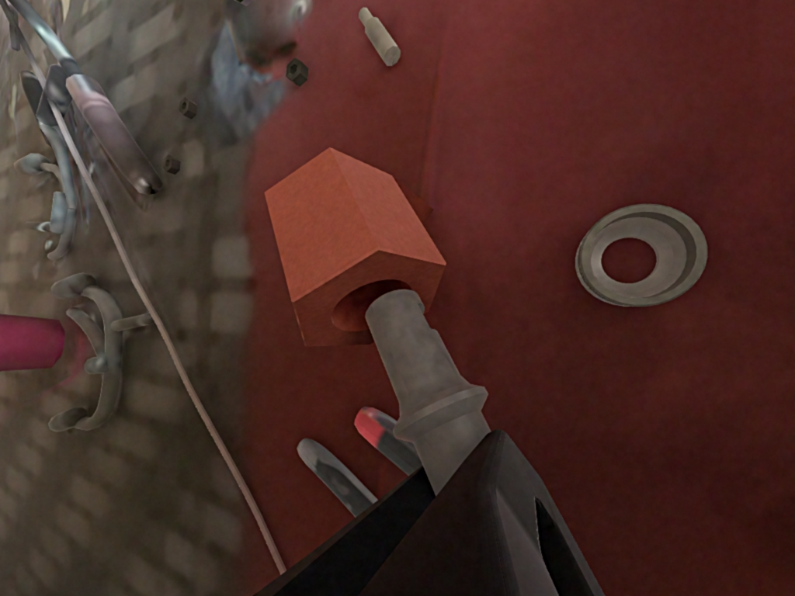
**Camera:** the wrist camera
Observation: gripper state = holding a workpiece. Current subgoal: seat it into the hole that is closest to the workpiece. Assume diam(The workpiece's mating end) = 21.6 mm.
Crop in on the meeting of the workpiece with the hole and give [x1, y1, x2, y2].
[230, 230, 520, 520]
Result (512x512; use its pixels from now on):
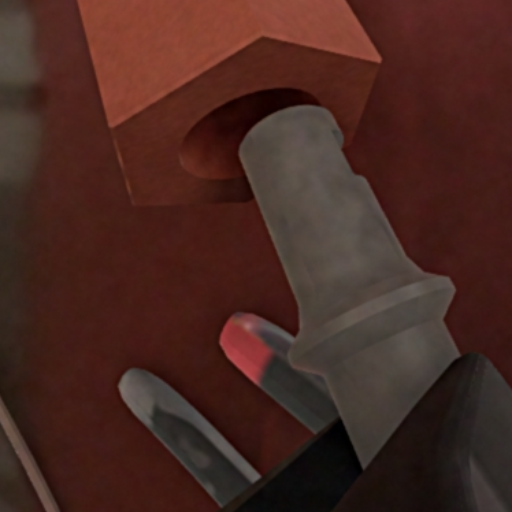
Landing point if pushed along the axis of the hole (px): (280, 123)

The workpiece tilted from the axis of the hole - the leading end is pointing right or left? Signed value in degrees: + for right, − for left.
0
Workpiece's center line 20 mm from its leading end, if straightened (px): (335, 244)

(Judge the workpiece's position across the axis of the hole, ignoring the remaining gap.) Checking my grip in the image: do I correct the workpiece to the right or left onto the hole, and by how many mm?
Left, 5.0 mm

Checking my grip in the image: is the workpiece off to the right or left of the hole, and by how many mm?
Right, 5.0 mm
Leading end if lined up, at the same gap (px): (257, 146)
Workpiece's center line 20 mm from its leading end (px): (335, 244)
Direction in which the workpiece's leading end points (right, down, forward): [-0.38, -0.79, 0.49]
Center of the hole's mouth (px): (253, 137)
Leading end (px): (284, 133)
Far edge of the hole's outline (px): (268, 167)
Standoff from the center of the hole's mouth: 1.9 mm
